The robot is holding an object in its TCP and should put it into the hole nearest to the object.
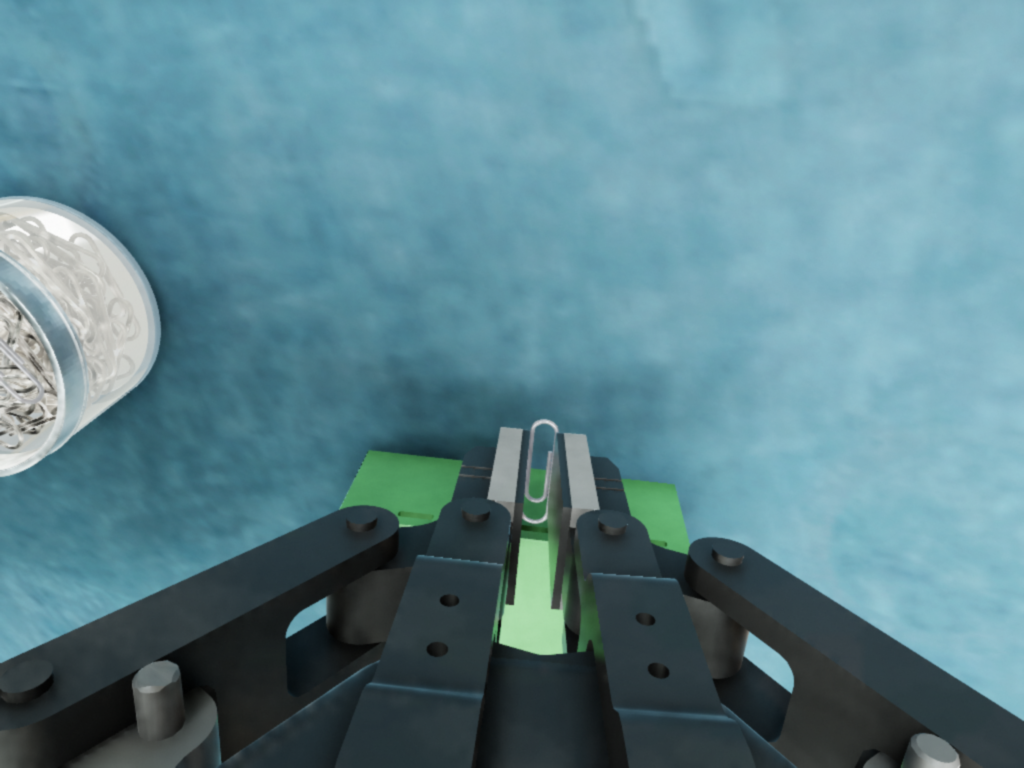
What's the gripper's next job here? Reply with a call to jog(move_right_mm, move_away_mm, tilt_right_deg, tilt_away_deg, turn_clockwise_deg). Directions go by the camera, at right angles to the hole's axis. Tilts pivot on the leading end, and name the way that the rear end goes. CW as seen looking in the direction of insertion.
jog(0.0, -0.2, 1, 0, -5)

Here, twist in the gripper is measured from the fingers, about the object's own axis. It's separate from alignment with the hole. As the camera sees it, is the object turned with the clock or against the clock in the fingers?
with

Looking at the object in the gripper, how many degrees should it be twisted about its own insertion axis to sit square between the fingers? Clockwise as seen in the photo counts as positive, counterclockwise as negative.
-6°

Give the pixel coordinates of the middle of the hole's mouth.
[532, 528]

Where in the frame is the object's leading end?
[532, 523]

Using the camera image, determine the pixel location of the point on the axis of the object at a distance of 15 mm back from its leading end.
[538, 471]

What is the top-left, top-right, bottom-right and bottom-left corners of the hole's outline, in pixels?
[514, 524], [549, 528], [549, 533], [514, 529]

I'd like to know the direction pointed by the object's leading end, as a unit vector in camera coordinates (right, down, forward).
[-0.07, 0.90, 0.44]

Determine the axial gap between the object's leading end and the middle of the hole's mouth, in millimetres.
1

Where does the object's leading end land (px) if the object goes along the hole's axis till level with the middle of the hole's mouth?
[532, 528]

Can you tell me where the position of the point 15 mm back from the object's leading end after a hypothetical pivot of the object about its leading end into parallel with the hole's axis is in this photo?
[539, 471]
